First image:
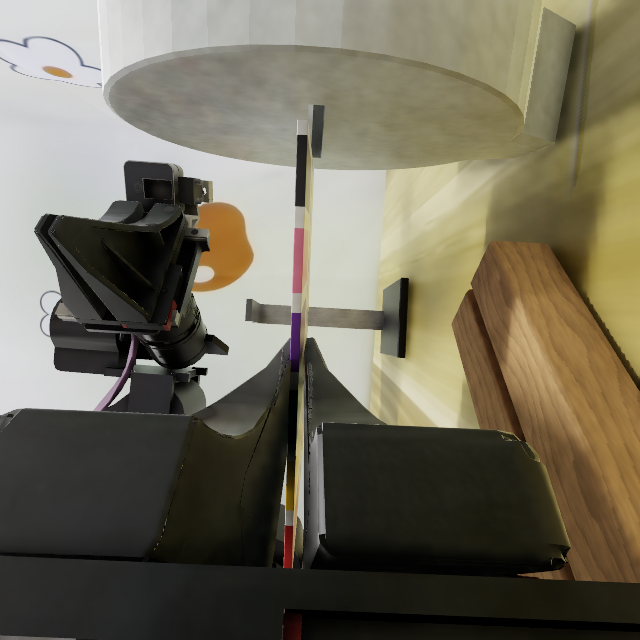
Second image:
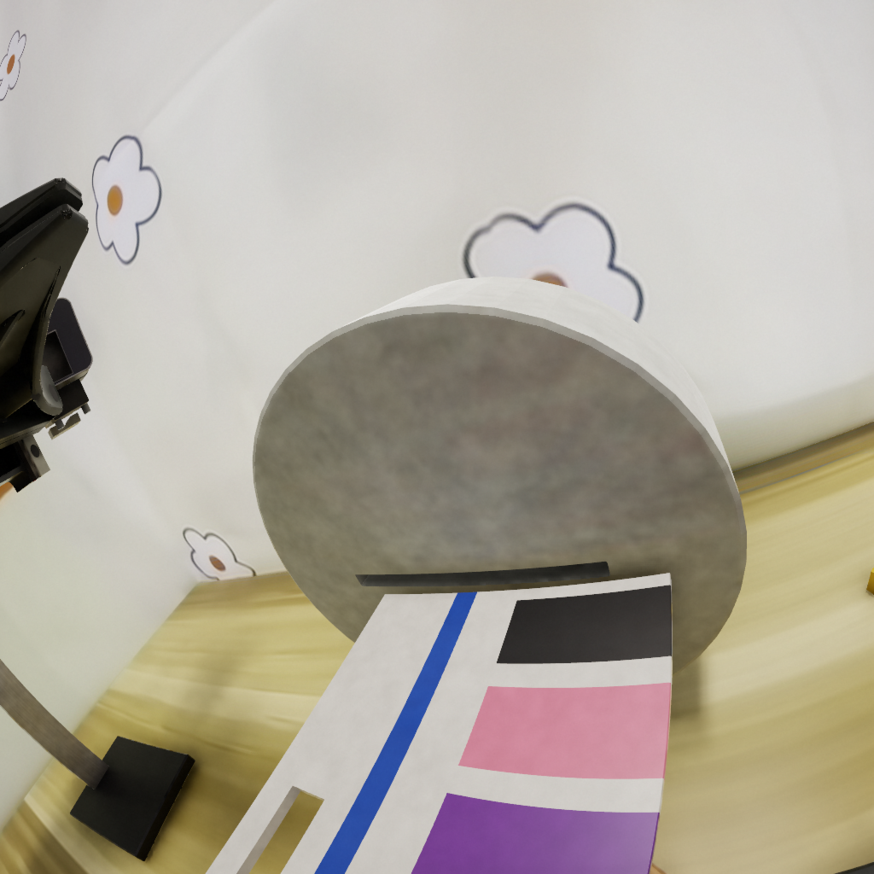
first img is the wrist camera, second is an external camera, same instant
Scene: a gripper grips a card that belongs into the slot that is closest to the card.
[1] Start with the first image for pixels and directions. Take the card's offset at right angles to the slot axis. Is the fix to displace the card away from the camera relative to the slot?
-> Yes
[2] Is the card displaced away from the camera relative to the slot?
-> No
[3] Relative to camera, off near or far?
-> Near
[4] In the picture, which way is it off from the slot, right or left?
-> left
